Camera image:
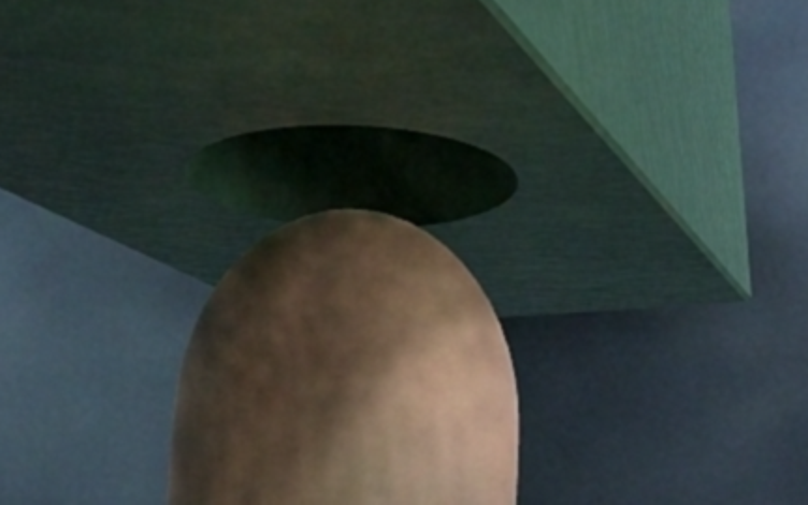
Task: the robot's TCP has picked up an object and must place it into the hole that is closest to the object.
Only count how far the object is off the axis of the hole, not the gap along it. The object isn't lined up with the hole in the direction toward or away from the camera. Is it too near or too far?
Too near

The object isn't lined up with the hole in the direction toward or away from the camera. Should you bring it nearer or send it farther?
Farther

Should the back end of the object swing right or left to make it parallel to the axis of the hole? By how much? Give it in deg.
Right, 1°

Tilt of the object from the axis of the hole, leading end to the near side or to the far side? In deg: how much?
Near side, 4°

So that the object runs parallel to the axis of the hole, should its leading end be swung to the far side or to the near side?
Far side
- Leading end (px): (357, 212)
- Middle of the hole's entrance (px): (350, 182)
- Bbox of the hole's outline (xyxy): [184, 124, 518, 228]
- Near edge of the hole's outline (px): (352, 125)
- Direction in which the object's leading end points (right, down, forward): [0.06, -0.94, 0.33]
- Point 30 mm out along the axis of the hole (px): (339, 497)
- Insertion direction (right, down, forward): [0.04, -0.92, 0.39]
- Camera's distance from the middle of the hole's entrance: 14.3 cm
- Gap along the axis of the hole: 4 mm
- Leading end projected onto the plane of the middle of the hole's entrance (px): (358, 171)
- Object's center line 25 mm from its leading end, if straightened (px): (348, 483)
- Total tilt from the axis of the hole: 4°
